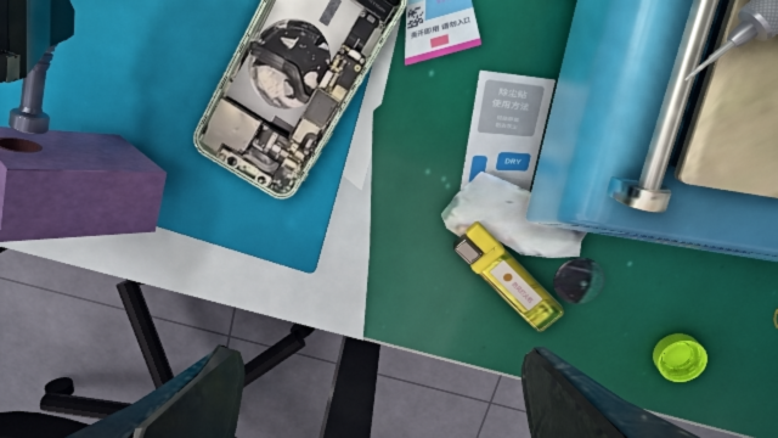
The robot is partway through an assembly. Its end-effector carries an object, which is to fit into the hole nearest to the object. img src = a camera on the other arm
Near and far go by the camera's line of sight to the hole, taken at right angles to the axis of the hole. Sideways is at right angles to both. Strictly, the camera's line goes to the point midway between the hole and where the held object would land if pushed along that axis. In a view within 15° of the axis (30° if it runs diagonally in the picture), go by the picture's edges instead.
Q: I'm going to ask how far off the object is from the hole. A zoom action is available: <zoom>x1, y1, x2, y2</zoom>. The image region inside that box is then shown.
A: <zoom>0, 40, 160, 200</zoom>
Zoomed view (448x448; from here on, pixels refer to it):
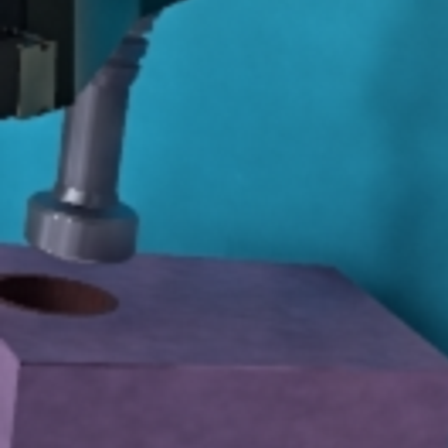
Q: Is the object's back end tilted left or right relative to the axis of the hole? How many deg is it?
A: 0°
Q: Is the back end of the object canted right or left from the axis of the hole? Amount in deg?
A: 0°
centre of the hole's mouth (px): (49, 294)
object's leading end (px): (79, 249)
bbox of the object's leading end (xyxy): [23, 232, 134, 265]
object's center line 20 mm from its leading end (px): (92, 141)
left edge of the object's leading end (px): (23, 240)
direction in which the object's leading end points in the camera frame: [-0.31, 0.90, 0.31]
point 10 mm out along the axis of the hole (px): (55, 241)
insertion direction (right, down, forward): [-0.31, 0.90, 0.31]
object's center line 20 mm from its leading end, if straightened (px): (92, 141)
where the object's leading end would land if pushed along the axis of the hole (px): (74, 297)
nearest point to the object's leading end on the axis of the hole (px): (54, 245)
